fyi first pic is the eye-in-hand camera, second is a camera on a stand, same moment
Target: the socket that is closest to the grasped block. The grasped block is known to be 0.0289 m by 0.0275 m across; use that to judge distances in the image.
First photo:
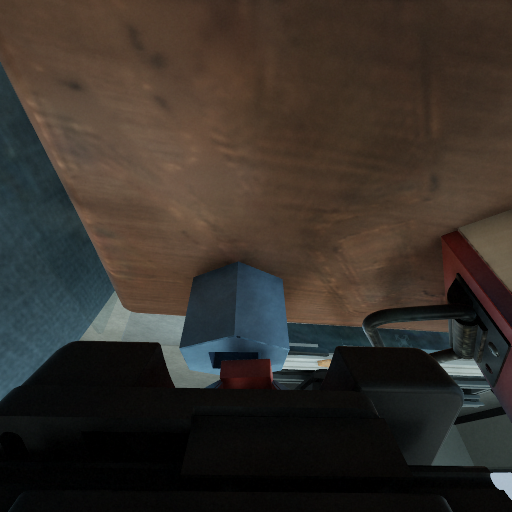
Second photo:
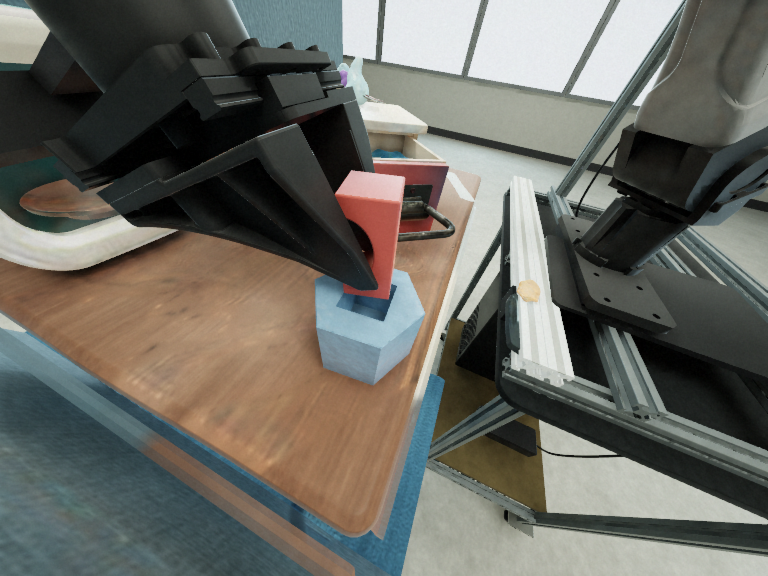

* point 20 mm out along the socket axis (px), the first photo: (233, 396)
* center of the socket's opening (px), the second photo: (368, 295)
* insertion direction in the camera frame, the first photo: [-0.01, -0.74, 0.67]
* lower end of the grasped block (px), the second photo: (370, 280)
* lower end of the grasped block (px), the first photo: (248, 367)

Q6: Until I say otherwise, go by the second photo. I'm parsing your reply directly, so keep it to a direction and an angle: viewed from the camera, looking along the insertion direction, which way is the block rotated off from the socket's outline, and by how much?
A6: counterclockwise 9°
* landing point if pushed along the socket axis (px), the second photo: (369, 285)
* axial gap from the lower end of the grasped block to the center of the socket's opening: 4.9 mm
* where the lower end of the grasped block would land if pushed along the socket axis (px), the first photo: (248, 359)
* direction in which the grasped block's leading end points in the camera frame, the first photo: [0.01, -0.71, 0.71]
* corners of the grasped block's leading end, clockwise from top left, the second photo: (354, 263), (393, 268), (388, 300), (343, 293)

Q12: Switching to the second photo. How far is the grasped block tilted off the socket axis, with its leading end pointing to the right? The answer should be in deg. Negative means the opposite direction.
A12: 3

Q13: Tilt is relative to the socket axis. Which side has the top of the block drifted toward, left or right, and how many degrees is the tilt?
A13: Left, 3°

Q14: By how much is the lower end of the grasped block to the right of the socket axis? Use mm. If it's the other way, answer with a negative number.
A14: 0.2
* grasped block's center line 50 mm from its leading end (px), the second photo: (372, 206)
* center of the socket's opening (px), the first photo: (235, 360)
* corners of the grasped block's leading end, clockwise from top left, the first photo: (221, 359), (270, 358), (273, 375), (229, 376)

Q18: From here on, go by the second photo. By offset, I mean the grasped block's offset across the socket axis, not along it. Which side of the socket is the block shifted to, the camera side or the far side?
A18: The far side, 8.6 mm.
